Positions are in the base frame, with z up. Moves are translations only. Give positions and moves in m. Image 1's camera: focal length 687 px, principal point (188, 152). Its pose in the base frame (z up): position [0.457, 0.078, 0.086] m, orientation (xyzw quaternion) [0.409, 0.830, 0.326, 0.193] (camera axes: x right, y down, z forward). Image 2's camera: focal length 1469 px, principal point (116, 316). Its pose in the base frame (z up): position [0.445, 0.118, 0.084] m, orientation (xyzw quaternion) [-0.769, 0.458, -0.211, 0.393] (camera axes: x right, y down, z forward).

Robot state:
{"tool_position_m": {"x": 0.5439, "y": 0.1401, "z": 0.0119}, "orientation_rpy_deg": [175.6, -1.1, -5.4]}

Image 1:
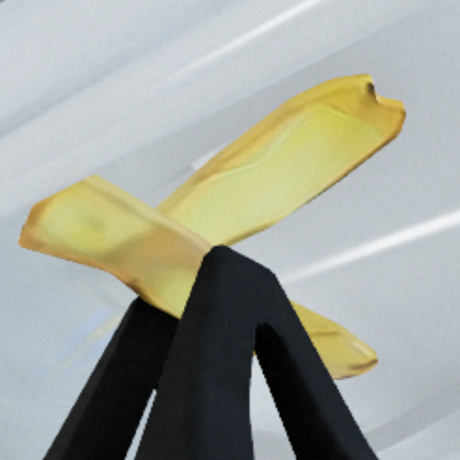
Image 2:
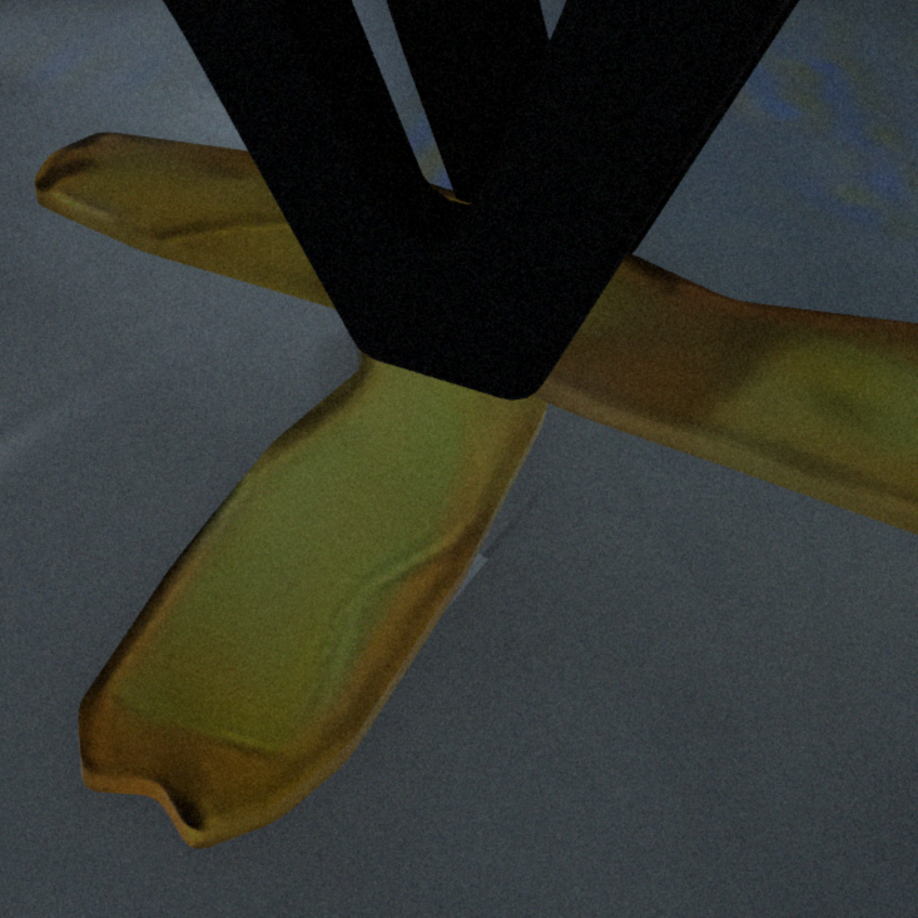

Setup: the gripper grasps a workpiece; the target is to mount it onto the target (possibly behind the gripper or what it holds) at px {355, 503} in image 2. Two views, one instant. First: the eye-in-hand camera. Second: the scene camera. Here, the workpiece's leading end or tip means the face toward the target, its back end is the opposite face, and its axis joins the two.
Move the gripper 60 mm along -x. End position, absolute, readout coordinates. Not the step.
{"x": 0.4839, "y": 0.1401, "z": 0.0119}
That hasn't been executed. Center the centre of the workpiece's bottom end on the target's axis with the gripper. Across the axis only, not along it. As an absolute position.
{"x": 0.5425, "y": 0.1465, "z": 0.0119}
